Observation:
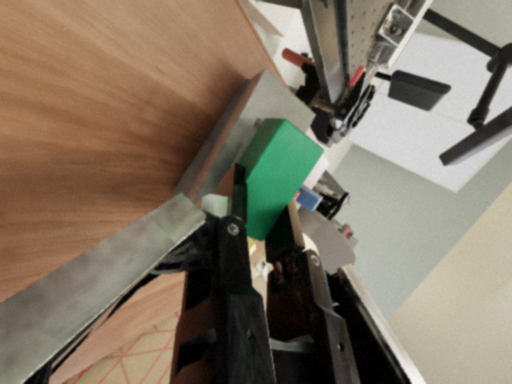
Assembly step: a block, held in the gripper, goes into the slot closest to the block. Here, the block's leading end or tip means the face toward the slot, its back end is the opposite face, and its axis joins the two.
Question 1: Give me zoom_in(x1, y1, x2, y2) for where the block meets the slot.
zoom_in(130, 70, 330, 270)
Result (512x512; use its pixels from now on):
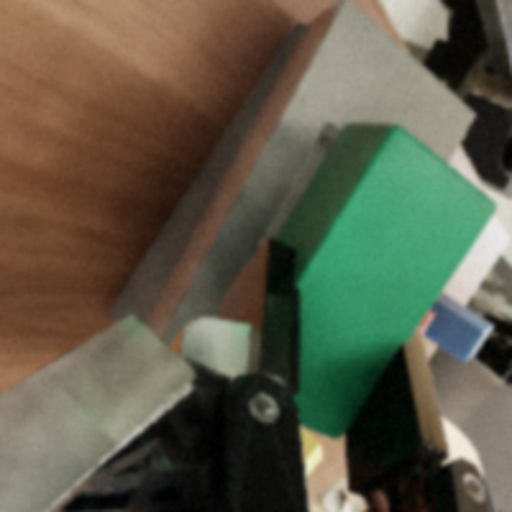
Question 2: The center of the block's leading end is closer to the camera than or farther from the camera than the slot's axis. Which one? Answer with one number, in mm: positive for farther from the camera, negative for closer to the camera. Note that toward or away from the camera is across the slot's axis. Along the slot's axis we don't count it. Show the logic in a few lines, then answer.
Leading end at [325, 261], slot at [315, 257]
Gap along the axis ≈ 7.4 mm
Pushed straight in, it lands at [314, 257]
Its miss has a component of 0.8 px closer to the camera
Scale that way ≈ 3.56 px/mm
Offset = 0.8 / 3.56 = 0.2 mm
=> -0.2
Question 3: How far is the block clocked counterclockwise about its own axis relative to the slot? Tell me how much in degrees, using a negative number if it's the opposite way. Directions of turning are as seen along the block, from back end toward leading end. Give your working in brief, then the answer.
Across its leading end, its midline runs from [263, 360] to [392, 155]
Matched to the slot, that would run from [263, 360] to [391, 155]
So it's rolled about 0°
=> 0
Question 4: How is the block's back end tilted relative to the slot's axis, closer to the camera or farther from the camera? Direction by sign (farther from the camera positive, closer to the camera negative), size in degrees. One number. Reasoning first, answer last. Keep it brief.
If it were straight, the block would be seen about 24° from end-on
It's seen about 22° from end-on
Its back end leans 24 - 22 = 2° closer to the camera, so its leading end points farther from the camera
=> -2
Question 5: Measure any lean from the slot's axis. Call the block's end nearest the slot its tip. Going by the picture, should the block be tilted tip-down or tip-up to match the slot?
tip-down
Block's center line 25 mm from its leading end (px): [359, 294]
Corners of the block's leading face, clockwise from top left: [345, 120], [434, 187], [307, 380], [214, 337]
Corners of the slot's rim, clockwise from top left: [327, 119], [413, 184], [304, 379], [208, 336]
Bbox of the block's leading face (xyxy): [214, 120, 434, 380]
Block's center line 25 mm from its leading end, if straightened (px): [372, 281]
